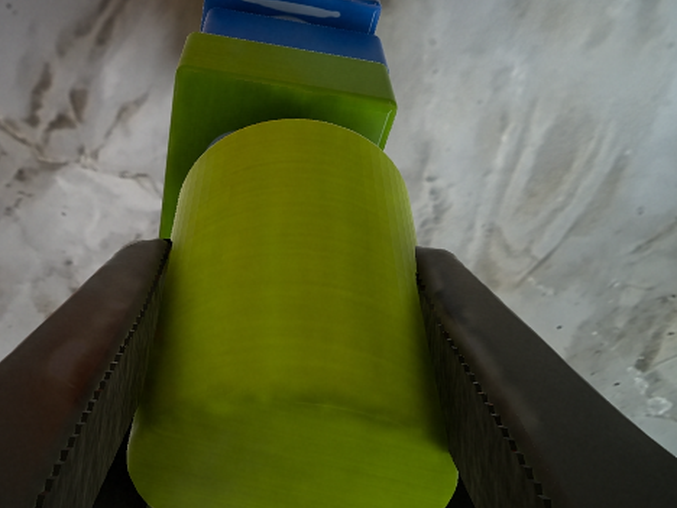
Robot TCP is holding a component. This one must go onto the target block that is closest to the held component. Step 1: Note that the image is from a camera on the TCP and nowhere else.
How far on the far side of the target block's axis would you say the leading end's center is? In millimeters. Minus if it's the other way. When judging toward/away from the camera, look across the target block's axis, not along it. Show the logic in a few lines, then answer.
Leading end at (291, 213), target block at (267, 183)
Gap along the axis ≈ 9.8 mm
Pushed straight on, it lands at (291, 173)
Its miss has a component of 10.8 px closer to the camera
Scale that way ≈ 6.28 px/mm
Offset = 10.8 / 6.28 = 1.7 mm
Answer: -1.7
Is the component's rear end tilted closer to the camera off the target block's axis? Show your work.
Leading end at (291, 213)
30 mm back along its center line: (288, 417)
If it were straight, that would be at (290, 399)
The difference has a component of 18.2 px farther from the camera
At about 6.96 px/mm, that's 18.2 / 6.96 = 2.6 mm
Its rear end leans asin(2.6 / 30) = 5° that way, so its leading end points closer to the camera
Answer: no
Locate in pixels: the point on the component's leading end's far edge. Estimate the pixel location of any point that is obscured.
(287, 292)
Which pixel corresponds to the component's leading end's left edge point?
(179, 211)
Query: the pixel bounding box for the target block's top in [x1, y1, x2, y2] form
[158, 68, 400, 278]
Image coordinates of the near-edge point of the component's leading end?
(296, 113)
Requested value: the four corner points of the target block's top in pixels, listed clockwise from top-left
(174, 68), (400, 103), (343, 278), (158, 249)
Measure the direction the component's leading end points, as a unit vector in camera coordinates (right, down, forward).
[0.09, -0.71, 0.70]
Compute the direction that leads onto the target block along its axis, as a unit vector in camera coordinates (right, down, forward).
[0.09, -0.64, 0.76]
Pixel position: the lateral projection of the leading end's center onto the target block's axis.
(265, 224)
